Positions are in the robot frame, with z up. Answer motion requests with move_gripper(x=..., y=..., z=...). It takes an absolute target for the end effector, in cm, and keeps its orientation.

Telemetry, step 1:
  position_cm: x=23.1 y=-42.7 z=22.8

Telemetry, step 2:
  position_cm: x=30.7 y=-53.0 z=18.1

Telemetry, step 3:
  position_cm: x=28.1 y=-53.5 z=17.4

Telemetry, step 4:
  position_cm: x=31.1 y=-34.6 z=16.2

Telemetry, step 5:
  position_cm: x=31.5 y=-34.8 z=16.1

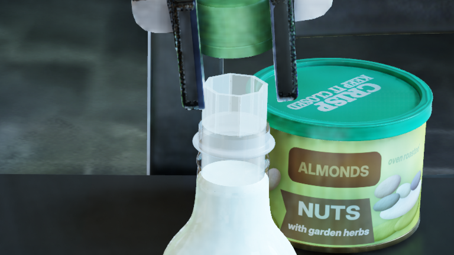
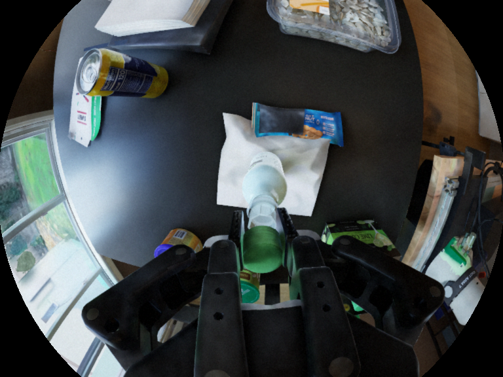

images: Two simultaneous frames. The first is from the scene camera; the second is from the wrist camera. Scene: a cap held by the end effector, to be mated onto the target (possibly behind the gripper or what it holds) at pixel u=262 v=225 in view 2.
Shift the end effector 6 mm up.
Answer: move_gripper(x=31.5, y=-34.8, z=16.7)
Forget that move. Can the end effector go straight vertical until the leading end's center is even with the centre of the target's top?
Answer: move_gripper(x=31.5, y=-34.8, z=14.8)
